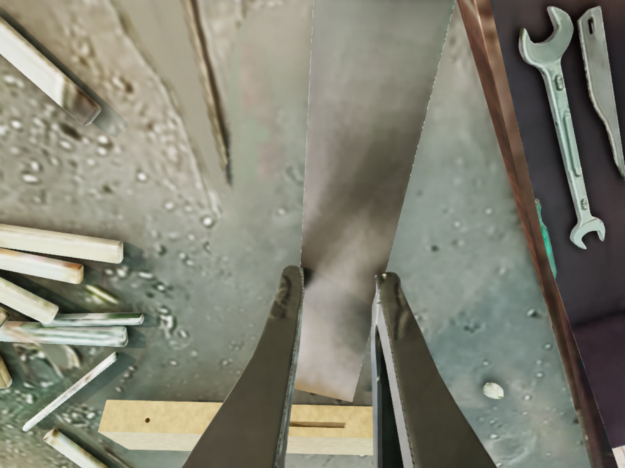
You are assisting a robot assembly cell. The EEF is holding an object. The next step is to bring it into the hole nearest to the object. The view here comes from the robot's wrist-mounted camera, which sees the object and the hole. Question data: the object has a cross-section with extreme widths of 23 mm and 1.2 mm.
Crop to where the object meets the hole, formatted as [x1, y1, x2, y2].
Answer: [200, 220, 420, 440]
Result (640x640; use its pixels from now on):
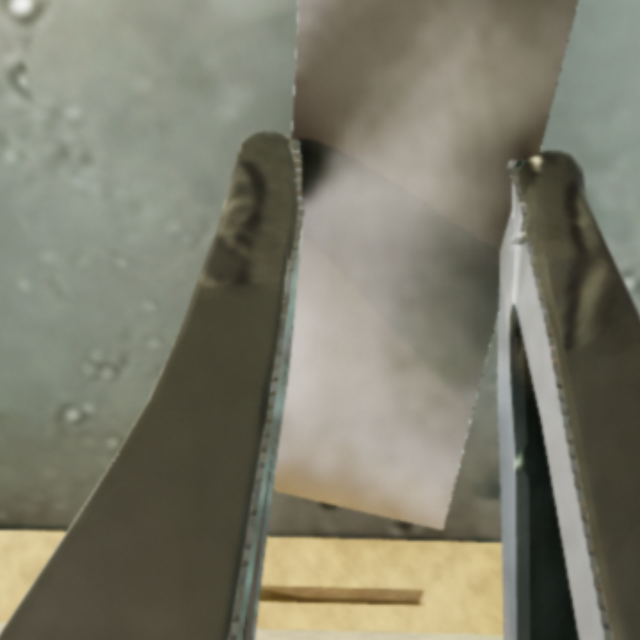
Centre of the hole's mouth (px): (337, 595)
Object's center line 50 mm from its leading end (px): (390, 293)
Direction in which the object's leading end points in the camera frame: [-0.05, 0.71, 0.70]
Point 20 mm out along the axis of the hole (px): (342, 559)
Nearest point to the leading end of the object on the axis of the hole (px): (339, 579)
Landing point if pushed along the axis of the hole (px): (355, 525)
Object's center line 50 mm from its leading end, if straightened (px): (381, 370)
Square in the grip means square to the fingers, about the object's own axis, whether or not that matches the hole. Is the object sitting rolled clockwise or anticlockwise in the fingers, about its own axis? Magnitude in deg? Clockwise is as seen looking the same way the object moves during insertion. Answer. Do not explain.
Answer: Clockwise, 9°
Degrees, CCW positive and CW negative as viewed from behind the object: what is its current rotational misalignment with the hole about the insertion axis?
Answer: -12°
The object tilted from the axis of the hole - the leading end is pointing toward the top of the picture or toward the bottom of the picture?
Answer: Down
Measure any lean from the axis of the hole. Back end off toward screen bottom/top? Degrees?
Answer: Toward screen top, 10°
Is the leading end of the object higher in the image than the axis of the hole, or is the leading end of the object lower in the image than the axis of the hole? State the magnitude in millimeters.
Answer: Higher, 9.2 mm
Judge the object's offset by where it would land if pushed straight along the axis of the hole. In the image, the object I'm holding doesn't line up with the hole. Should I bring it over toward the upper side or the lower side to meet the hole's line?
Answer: lower
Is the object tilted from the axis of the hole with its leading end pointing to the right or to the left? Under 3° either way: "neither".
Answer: neither
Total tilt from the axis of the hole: 10°
